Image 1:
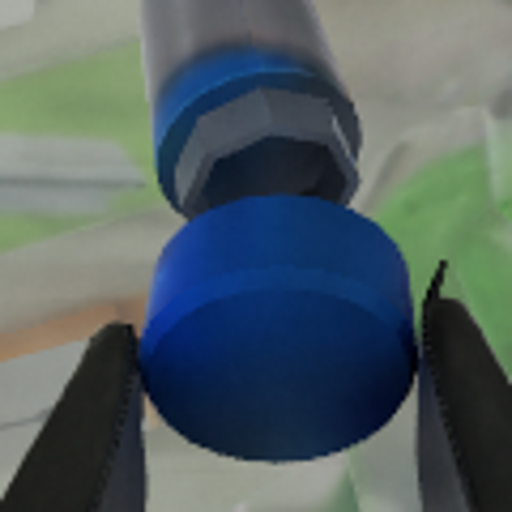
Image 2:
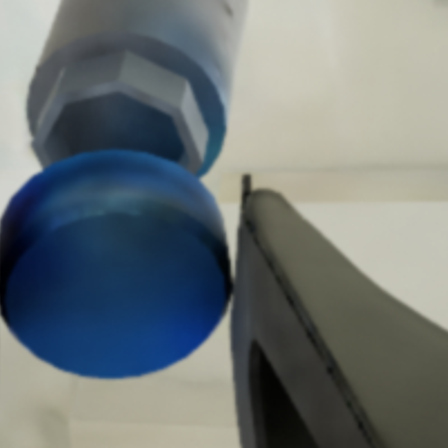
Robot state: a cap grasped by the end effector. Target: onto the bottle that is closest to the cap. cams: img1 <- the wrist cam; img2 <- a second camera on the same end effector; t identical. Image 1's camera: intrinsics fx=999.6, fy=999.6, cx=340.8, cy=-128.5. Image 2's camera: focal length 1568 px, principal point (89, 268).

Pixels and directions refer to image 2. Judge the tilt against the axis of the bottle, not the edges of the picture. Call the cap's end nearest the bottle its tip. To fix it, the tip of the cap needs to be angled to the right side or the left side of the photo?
It needs to be angled to the right side.

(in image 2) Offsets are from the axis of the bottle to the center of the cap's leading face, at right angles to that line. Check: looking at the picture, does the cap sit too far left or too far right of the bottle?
Too far right

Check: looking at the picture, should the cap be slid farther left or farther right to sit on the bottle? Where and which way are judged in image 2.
Farther left

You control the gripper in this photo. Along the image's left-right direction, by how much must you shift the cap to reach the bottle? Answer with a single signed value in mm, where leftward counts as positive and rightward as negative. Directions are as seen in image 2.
+2 mm

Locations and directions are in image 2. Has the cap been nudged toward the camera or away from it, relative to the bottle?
Away from it
